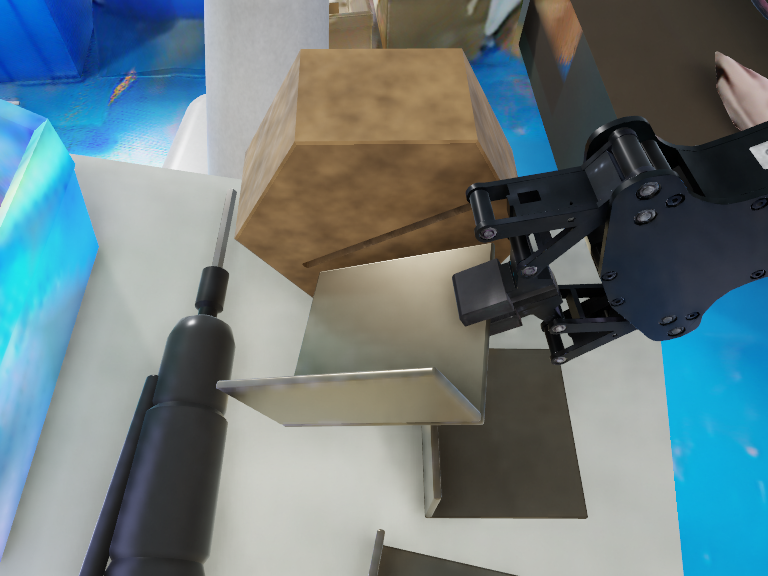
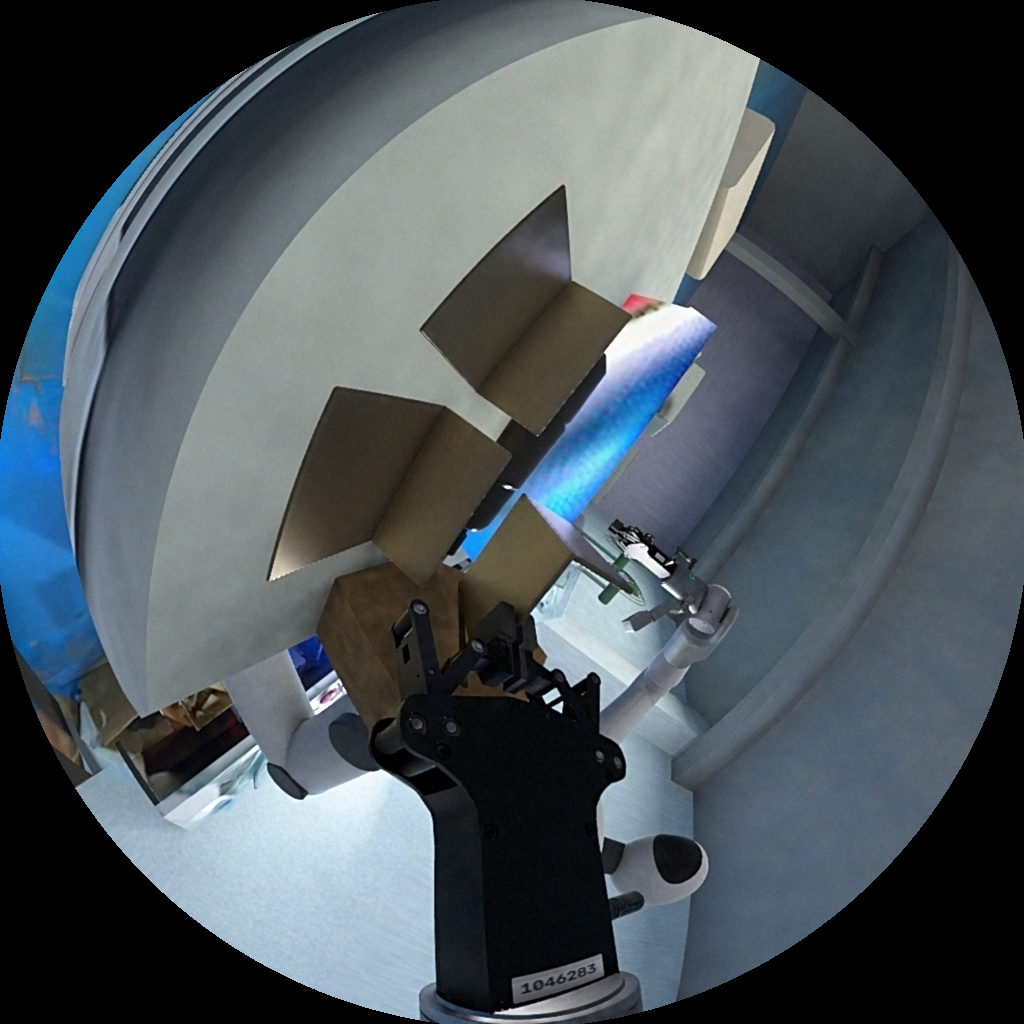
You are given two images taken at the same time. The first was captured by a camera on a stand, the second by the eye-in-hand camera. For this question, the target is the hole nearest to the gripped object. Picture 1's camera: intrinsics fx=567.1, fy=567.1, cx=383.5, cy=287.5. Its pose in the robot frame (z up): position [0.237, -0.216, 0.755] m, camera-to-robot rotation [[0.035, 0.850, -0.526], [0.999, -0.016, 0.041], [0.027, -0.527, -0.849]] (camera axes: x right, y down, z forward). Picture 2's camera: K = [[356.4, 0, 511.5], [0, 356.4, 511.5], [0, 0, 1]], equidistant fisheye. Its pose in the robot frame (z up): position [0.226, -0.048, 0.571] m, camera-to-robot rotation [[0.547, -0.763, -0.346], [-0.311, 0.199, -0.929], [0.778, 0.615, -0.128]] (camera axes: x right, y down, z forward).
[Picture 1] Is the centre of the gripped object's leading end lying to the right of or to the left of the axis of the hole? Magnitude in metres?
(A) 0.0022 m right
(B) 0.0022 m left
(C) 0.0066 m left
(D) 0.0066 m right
D
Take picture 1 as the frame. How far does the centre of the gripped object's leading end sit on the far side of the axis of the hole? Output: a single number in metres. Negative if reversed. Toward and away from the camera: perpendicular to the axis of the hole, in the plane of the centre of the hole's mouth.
0.0005
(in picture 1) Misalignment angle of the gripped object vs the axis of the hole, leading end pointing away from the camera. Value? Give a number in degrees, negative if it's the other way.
-0.8
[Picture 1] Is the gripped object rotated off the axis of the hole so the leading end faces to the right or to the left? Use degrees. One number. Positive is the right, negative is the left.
10.7
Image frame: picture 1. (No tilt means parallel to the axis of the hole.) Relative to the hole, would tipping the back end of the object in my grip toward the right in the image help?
Yes
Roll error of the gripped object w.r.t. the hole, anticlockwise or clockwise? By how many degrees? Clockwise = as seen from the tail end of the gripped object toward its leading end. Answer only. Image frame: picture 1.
0.9° clockwise
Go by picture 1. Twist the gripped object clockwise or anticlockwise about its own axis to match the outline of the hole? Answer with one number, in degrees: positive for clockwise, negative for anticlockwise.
-0.9
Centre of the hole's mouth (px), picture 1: (383, 237)
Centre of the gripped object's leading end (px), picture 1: (400, 259)
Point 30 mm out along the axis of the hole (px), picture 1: (386, 299)
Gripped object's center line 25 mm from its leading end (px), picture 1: (391, 312)
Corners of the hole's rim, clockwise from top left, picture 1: (301, 263), (472, 201), (476, 207), (306, 268)
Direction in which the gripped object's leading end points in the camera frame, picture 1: [0.15, -0.85, 0.50]
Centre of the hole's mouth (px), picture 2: (462, 628)
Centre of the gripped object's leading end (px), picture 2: (466, 621)
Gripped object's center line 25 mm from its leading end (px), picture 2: (492, 587)
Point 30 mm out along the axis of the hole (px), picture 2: (489, 594)
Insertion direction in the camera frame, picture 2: [-0.55, 0.76, 0.35]
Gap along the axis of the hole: 0.0110 m
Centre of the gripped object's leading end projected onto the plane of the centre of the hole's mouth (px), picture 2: (456, 633)
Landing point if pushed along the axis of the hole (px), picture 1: (399, 237)
